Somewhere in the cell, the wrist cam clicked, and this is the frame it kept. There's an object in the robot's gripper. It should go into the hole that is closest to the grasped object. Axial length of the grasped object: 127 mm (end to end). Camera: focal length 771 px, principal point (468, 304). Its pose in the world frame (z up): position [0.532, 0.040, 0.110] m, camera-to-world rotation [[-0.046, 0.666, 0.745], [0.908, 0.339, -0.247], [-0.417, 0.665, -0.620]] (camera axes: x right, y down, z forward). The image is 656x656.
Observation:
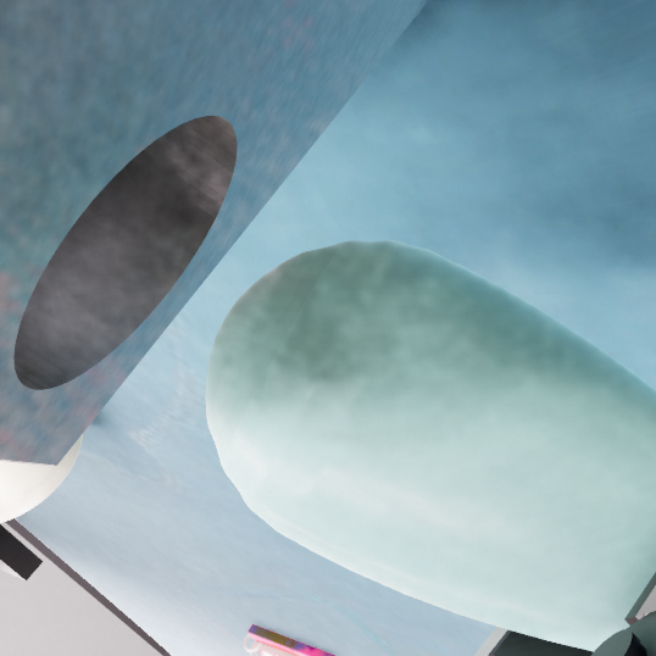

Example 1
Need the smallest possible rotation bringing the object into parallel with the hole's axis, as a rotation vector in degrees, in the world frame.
[7, -3, 0]
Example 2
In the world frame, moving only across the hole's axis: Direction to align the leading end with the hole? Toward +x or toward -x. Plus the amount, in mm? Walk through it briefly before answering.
Move toward the bottom of the picture ≈ -0.7 mm, along [0.43, -0.17, 0.89]
Move further from the camera ≈ 6.1 mm, along [0.82, -0.33, -0.46]
x: -0.7 × 0.43 + 6.1 × 0.82 = 4.7 mm
=> 4.7 mm +x
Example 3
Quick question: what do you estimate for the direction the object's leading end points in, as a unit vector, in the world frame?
[-0.37, -0.92, 0.13]
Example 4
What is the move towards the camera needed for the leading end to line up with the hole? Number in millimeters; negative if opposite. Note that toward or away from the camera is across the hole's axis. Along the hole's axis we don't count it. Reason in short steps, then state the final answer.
Leading end at (224, 321), hole at (138, 255)
Gap along the axis ≈ 12.3 mm
Pushed straight in, it lands at (115, 249)
Its miss has a component of 21.7 px nearer to the camera
Scale that way ≈ 3.54 px/mm
Offset = 21.7 / 3.54 = 6.1 mm
=> -6.1
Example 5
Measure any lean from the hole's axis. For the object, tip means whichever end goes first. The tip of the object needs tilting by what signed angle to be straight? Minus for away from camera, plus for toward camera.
-4°
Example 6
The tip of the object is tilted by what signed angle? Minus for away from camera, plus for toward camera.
+4°
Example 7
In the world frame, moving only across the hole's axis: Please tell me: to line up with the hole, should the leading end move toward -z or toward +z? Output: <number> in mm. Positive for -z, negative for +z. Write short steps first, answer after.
Move toward the bottom of the picture ≈ -0.7 mm, along [0.43, -0.17, 0.89]
Move further from the camera ≈ 6.1 mm, along [0.82, -0.33, -0.46]
z: -0.7 × 0.89 + 6.1 × -0.46 = -3.4 mm
=> 3.4
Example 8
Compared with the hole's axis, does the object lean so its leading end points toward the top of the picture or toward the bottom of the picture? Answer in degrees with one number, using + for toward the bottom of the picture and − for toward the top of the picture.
6
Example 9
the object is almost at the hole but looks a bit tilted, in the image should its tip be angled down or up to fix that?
its tip should be angled up.
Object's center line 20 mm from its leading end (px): (407, 415)
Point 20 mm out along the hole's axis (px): (299, 363)
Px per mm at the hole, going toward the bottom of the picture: 9.8
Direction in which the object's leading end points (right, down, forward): [-0.87, -0.47, -0.13]
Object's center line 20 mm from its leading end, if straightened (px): (396, 436)
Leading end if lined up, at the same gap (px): (238, 322)
